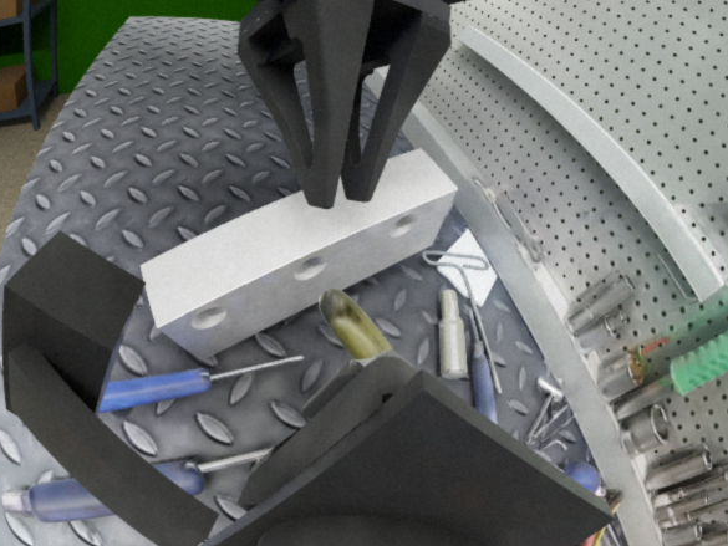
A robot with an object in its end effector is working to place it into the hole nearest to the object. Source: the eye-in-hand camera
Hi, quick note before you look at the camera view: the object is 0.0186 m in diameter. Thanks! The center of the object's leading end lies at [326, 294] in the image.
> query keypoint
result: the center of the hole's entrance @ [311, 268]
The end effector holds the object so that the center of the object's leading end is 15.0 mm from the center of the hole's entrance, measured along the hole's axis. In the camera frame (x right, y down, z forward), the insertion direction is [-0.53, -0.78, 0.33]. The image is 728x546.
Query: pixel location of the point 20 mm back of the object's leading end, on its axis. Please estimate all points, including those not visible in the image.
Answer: [349, 323]
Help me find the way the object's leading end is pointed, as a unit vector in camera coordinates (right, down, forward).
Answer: [-0.63, -0.69, 0.36]
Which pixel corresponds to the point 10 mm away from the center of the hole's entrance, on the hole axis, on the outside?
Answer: [320, 283]
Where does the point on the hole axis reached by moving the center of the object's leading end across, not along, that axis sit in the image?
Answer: [324, 291]
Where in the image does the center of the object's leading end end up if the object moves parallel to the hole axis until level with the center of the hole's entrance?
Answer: [313, 271]
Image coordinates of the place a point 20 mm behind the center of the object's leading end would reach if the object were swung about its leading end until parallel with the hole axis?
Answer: [345, 326]
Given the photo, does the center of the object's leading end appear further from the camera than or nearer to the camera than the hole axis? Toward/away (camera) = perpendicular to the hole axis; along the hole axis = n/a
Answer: Further
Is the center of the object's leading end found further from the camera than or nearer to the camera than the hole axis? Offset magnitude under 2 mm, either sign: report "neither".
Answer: Further
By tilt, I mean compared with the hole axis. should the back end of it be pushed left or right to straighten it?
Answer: left
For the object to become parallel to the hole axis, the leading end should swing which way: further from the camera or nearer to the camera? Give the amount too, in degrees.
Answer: Nearer, 3°
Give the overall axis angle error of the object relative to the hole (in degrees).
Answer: 8°
